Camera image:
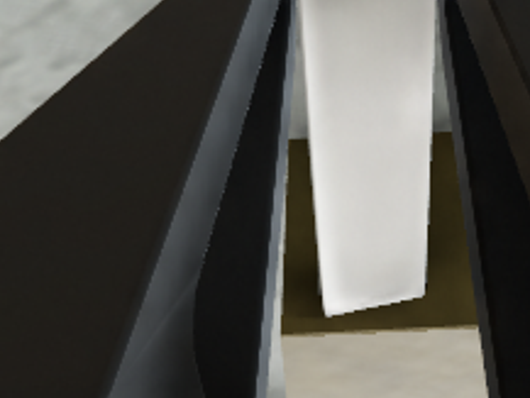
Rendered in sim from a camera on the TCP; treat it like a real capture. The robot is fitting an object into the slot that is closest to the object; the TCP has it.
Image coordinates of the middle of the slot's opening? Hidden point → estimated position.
(371, 273)
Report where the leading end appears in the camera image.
(372, 293)
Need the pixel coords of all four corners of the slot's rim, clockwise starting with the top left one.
(317, 258), (423, 253), (428, 289), (317, 295)
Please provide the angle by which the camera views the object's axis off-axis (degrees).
28.4°
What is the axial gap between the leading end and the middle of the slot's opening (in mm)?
0.0 mm
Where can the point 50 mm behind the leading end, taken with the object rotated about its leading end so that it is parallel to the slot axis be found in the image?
(369, 111)
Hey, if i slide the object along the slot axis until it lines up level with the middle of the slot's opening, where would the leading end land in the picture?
(372, 293)
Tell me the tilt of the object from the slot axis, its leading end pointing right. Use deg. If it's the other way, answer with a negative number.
0.2
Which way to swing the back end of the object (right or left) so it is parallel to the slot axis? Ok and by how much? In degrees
right, 0.2°
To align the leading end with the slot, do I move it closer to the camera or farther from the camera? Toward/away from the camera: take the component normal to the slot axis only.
farther
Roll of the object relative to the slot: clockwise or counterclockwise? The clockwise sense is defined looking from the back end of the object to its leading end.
counterclockwise
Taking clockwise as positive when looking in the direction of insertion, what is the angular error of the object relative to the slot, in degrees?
-8.2°
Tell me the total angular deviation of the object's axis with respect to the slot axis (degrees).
0.5°
